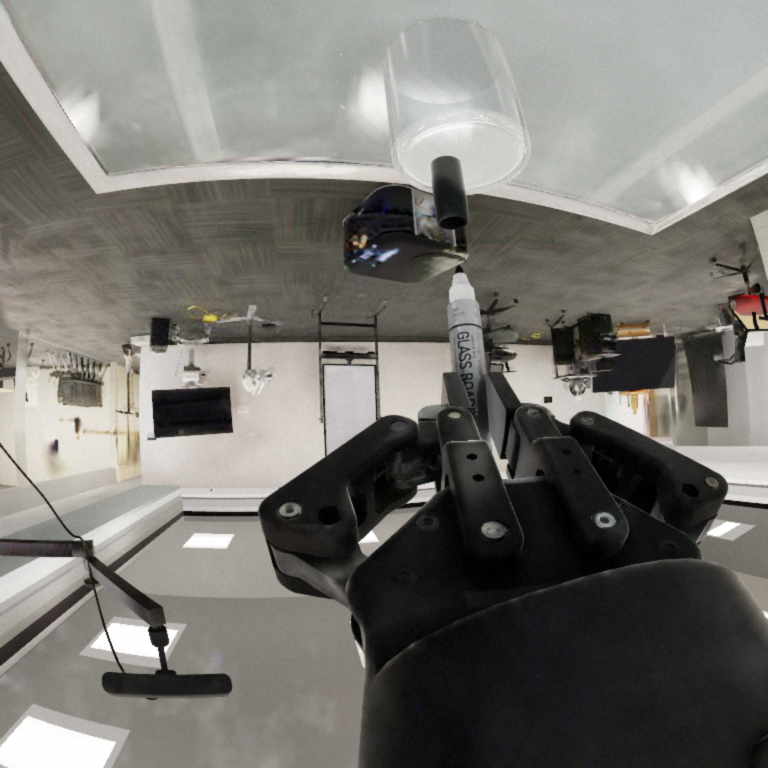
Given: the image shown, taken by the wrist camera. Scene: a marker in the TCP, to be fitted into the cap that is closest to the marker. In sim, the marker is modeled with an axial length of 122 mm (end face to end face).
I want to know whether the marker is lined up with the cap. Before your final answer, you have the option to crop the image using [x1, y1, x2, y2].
[420, 200, 550, 330]
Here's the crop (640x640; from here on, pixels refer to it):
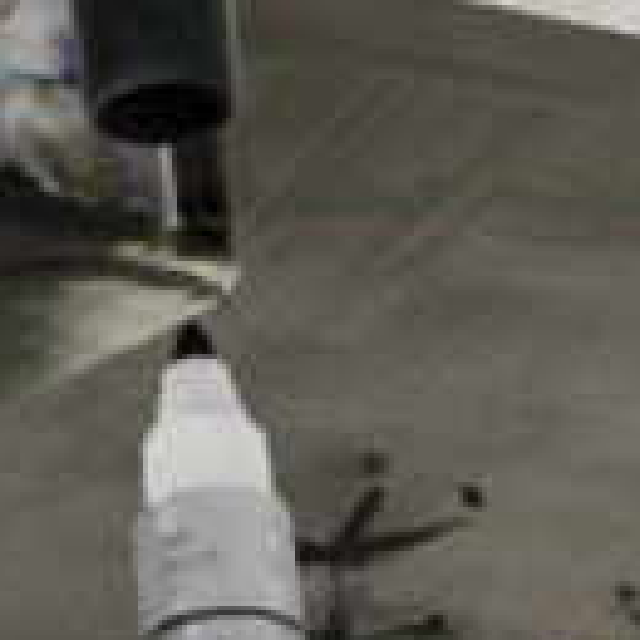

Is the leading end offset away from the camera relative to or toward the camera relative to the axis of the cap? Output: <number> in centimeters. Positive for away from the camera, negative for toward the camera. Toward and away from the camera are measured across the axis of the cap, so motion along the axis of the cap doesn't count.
1.0

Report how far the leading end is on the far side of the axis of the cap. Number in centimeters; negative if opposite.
1.0

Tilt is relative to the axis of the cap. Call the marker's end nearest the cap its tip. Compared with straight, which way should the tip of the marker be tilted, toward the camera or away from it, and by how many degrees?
Toward the camera, 12.5°

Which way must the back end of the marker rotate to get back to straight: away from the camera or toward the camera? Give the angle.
Away from the camera, 12.5°
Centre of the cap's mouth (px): (163, 112)
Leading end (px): (189, 324)
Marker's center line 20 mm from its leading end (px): (208, 488)
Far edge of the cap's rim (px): (166, 142)
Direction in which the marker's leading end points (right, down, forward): [-0.01, -0.95, 0.31]
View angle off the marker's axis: 55.5°
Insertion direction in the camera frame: [-0.04, -0.99, 0.10]
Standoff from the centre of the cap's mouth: 2.0 cm
